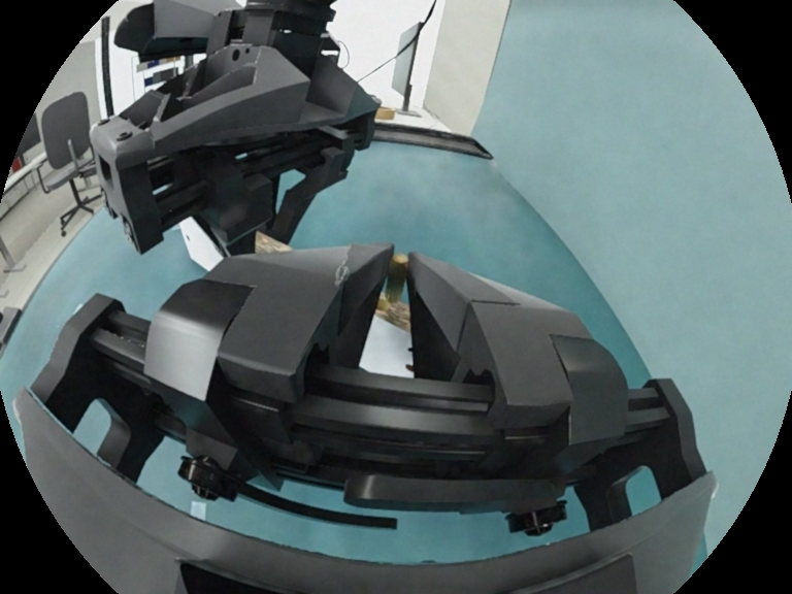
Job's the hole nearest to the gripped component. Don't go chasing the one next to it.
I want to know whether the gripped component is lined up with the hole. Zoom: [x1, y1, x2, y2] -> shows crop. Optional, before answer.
[330, 230, 440, 340]
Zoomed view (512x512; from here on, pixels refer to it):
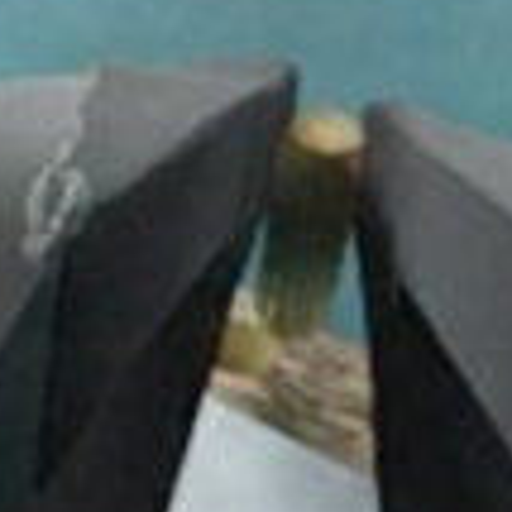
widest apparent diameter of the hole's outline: 78 px
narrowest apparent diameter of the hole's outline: 57 px
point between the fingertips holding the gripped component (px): (328, 120)
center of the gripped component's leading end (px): (288, 322)
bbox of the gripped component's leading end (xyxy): [252, 296, 324, 349]
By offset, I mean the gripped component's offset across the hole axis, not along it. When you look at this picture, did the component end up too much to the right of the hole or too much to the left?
right
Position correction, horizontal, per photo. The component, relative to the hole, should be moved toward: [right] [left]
Left
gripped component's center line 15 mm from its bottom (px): (311, 211)
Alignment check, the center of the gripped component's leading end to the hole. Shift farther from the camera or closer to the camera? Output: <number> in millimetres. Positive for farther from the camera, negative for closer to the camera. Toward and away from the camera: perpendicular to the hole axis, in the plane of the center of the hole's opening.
1.7
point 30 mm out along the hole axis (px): (279, 119)
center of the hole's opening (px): (236, 347)
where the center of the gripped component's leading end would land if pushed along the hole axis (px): (278, 368)
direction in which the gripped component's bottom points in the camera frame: [-0.15, 0.68, 0.72]
